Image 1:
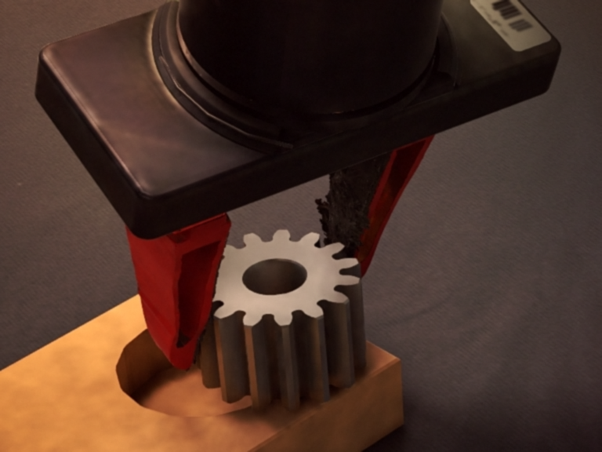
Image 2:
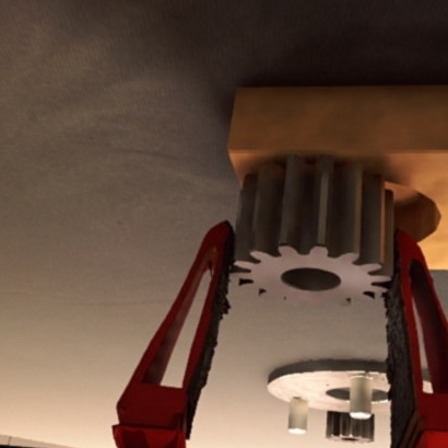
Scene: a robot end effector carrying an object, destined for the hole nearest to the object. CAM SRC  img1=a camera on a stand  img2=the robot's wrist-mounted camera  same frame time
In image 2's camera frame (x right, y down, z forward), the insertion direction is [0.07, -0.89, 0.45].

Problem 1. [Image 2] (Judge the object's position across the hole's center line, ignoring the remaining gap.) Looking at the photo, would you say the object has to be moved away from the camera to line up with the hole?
Yes

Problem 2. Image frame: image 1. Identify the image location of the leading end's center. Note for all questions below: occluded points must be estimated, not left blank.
(282, 360)

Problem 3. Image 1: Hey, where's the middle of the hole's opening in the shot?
(203, 362)

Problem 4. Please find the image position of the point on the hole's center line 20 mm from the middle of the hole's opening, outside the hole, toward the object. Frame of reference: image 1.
(196, 297)

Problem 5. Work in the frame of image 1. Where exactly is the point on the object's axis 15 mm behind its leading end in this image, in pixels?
(277, 311)

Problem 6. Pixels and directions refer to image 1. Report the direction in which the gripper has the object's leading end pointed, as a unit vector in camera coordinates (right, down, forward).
[0.07, 0.84, 0.54]

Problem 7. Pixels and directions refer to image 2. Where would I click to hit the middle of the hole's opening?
(365, 219)

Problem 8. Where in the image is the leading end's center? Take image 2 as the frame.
(316, 195)

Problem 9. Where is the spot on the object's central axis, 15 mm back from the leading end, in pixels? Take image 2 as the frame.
(313, 244)

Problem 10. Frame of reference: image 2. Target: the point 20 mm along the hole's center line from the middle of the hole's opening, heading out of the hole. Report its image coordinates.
(363, 281)

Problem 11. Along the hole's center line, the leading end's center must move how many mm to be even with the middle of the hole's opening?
0.6 mm

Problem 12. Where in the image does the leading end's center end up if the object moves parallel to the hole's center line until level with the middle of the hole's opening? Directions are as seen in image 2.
(317, 193)

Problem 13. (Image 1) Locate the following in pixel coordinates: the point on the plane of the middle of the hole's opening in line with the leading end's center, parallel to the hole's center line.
(282, 362)

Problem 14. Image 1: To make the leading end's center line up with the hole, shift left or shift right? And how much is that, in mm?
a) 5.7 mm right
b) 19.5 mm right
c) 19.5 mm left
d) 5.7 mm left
c
